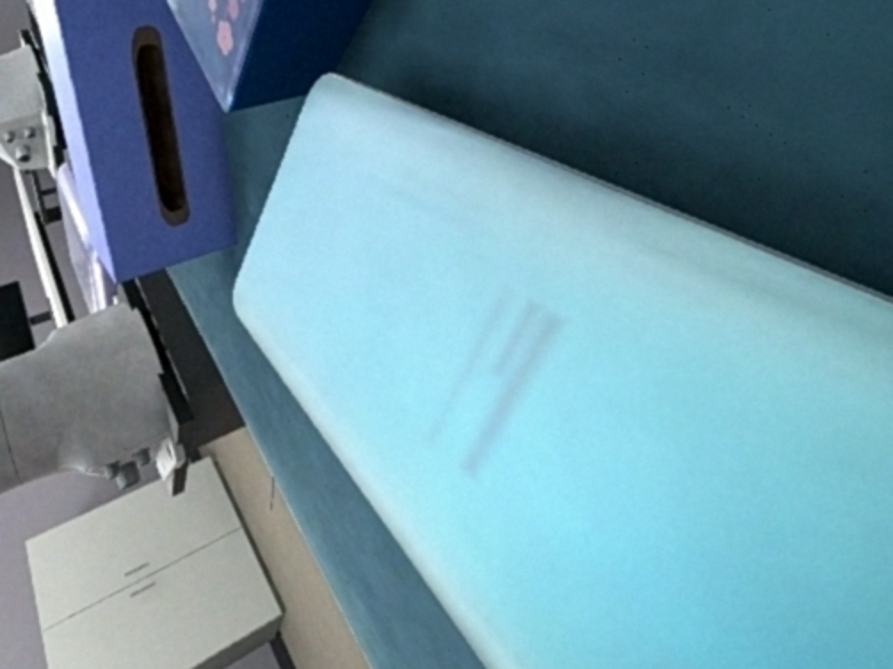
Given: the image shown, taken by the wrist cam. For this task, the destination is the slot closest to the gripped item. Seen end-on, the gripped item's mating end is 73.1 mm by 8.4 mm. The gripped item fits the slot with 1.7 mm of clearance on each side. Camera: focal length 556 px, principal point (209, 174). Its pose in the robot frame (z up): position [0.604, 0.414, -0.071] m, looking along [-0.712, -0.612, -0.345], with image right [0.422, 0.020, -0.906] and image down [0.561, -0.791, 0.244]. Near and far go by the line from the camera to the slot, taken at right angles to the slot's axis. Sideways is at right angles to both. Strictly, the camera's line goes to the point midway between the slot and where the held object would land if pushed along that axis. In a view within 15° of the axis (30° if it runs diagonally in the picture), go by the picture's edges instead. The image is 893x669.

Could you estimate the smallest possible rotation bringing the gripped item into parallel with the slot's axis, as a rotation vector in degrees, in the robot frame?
[-1, 2, 7]

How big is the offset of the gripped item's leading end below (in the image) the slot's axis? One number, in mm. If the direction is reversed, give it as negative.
0

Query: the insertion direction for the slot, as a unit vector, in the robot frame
[-0.94, -0.35, 0.00]

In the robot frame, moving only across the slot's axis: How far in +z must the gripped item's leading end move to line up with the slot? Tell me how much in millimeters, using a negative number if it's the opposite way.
-1

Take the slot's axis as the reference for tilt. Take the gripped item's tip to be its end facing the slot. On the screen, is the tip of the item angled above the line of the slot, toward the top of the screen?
Yes

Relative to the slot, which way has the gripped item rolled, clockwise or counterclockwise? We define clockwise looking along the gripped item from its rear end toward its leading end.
clockwise

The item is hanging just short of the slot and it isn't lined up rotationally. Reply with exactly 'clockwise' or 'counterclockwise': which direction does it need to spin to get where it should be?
counterclockwise

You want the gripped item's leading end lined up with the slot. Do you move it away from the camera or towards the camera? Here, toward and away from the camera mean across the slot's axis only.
away

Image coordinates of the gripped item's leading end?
(275, 194)

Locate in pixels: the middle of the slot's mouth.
(161, 132)

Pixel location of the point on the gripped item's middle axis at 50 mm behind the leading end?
(394, 294)

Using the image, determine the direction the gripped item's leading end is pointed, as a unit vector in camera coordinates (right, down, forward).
[-0.38, -0.37, 0.84]

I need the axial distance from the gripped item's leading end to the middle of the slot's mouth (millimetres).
102 mm

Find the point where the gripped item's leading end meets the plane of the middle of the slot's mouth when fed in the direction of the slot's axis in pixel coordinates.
(158, 130)
